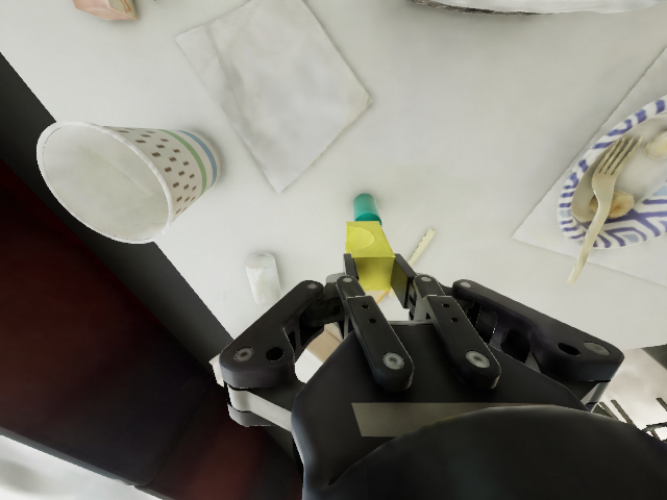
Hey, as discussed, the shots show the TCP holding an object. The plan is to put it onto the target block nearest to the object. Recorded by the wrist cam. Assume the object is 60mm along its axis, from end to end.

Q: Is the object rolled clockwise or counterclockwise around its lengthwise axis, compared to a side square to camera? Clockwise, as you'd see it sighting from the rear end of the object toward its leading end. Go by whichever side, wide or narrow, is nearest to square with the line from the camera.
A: clockwise
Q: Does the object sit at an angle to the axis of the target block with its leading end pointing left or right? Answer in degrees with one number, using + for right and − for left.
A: -4
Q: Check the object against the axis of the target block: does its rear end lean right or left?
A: right
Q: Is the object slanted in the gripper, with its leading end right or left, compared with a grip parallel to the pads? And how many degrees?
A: right, 1 deg
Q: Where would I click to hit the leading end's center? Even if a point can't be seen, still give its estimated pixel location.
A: (361, 235)
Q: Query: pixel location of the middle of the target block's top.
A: (367, 226)
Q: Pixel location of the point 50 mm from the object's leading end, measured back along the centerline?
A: (369, 266)
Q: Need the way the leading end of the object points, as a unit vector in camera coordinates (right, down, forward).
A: [-0.02, -0.51, 0.86]
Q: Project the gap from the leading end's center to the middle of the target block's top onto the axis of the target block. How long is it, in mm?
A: 19.2 mm
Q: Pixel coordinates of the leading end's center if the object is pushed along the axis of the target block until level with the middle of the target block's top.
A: (360, 226)
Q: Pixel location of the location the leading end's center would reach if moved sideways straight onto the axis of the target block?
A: (369, 235)
